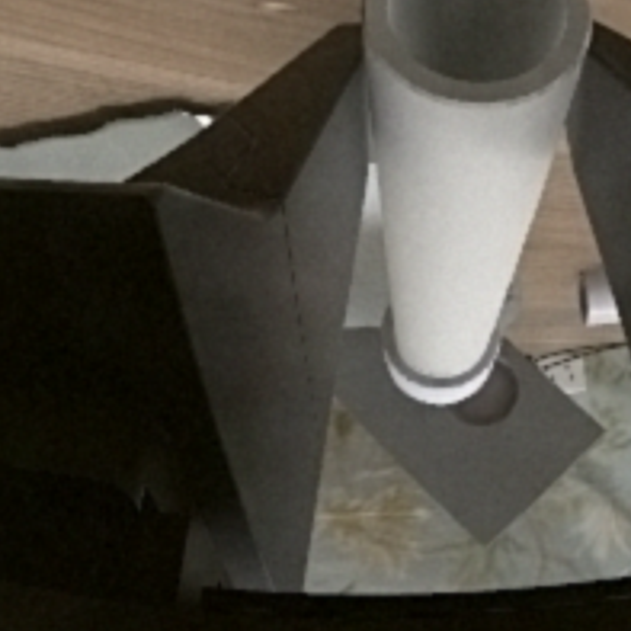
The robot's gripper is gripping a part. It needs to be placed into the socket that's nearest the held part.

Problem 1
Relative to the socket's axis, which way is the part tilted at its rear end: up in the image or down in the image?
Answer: up
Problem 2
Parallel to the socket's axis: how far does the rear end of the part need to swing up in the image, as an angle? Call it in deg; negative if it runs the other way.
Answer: -5
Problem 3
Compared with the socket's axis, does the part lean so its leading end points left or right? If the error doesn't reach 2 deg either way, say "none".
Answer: left
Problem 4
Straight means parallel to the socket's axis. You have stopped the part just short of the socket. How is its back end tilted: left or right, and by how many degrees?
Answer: Right, 6°
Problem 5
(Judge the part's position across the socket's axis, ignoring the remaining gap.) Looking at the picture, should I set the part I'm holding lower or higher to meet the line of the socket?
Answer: lower
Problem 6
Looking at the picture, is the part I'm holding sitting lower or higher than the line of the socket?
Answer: higher
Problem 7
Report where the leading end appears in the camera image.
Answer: (439, 352)
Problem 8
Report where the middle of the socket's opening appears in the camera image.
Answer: (481, 389)
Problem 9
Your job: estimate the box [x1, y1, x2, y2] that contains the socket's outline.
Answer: [443, 353, 518, 426]
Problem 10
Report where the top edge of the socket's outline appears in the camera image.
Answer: (480, 353)
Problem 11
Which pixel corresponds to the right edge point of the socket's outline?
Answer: (519, 388)
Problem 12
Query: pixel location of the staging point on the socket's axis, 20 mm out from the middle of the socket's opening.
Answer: (479, 386)
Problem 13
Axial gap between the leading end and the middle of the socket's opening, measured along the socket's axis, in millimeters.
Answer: Unclear when looking along the axis: roughly 93 to 132 mm. A side view would help.
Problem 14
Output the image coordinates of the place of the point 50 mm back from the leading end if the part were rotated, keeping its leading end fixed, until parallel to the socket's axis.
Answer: (423, 330)
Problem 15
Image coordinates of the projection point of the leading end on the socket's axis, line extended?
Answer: (468, 363)
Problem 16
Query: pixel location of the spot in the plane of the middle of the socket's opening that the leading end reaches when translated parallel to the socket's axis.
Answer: (461, 382)
